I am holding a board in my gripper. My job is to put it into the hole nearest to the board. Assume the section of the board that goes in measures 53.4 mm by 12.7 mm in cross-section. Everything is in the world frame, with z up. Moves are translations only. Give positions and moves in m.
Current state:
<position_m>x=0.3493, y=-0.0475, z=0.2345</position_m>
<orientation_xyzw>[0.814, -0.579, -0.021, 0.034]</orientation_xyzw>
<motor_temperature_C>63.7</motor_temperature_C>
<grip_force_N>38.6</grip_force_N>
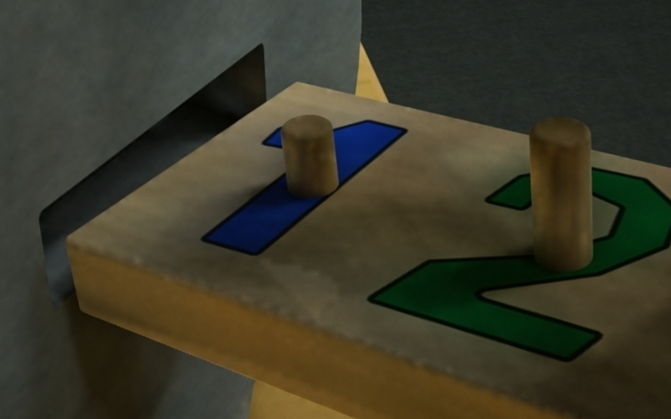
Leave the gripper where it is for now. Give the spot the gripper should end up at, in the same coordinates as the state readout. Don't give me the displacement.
x=0.3493, y=-0.0475, z=0.2345
